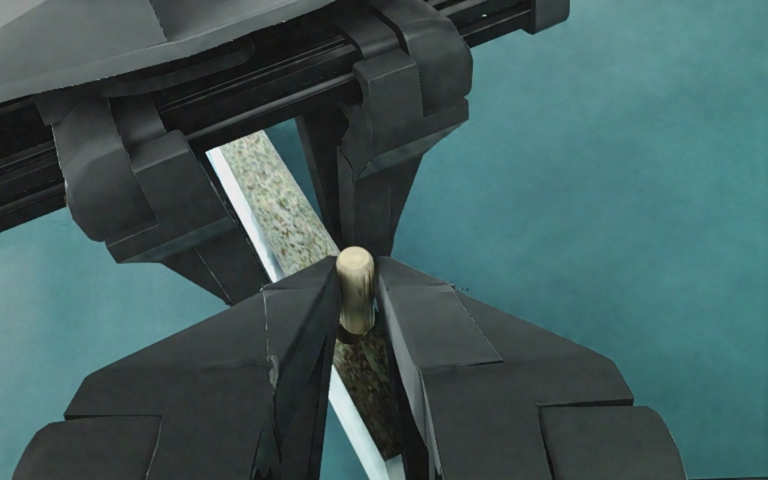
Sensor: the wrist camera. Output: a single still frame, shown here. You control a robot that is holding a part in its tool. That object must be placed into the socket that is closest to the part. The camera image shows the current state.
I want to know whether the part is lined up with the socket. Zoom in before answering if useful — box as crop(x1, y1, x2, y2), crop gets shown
crop(270, 200, 440, 370)
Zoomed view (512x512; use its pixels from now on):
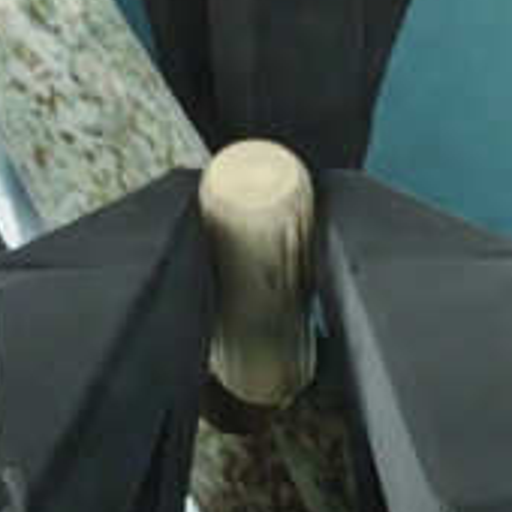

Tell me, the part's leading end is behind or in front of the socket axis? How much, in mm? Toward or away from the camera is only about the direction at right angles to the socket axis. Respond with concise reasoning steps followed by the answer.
Lower end at [265, 373], socket at [247, 392]
Gap along the axis ≈ 1.4 mm
Pushed straight in, it lands at [268, 385]
Its miss has a component of 1.3 px away from the viewer
Scale that way ≈ 9.75 px/mm
Offset = 1.3 / 9.75 = 0.1 mm
Answer: 0.1 mm behind

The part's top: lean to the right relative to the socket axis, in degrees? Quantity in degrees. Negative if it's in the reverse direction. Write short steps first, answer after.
Lower end at [265, 373]
20 mm back along its center line: [257, 212]
If it were straight, that would be at [218, 198]
The difference has a component of 33.6 px to the right
At about 13.94 px/mm, that's 33.6 / 13.94 = 2.4 mm
Its top leans asin(2.4 / 20) = 7° that way, so its lower end points to the left
Answer: 7

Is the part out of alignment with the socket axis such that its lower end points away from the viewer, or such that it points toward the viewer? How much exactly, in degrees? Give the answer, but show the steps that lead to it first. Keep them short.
Lower end at [265, 373]
20 mm back along its center line: [257, 212]
If it were straight, that would be at [218, 198]
The difference has a component of 21.7 px toward the viewer
At about 9.86 px/mm, that's 21.7 / 9.86 = 2.2 mm
Its top leans asin(2.2 / 20) = 6° that way, so its lower end points away from the viewer
Answer: 6° away
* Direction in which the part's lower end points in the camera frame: [0.00, 0.66, 0.75]
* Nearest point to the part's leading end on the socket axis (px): [244, 380]
